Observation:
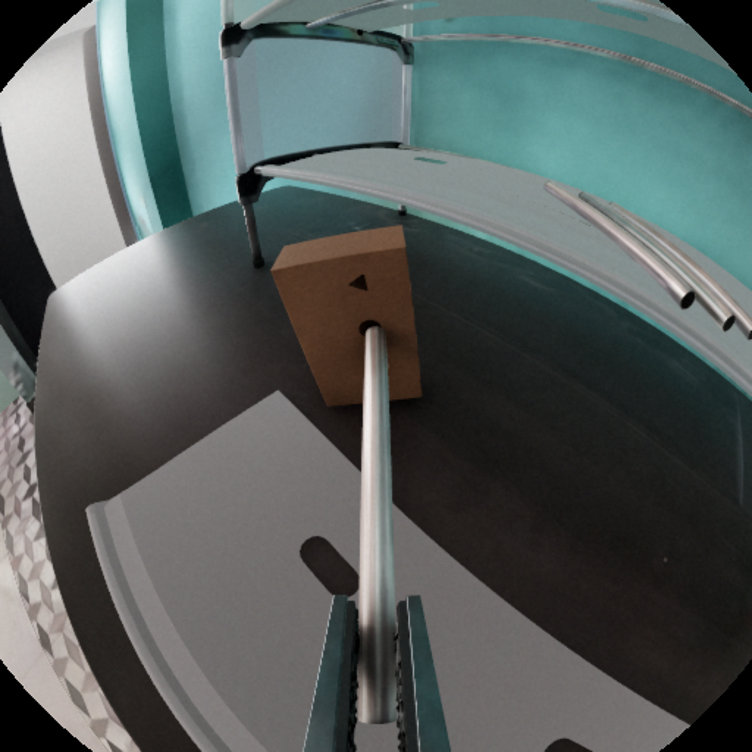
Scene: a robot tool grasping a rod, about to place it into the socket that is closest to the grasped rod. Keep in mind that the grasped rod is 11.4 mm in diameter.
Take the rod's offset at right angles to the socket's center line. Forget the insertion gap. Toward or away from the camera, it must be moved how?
Toward the camera
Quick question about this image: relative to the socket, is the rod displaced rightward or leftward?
It's displaced rightward.
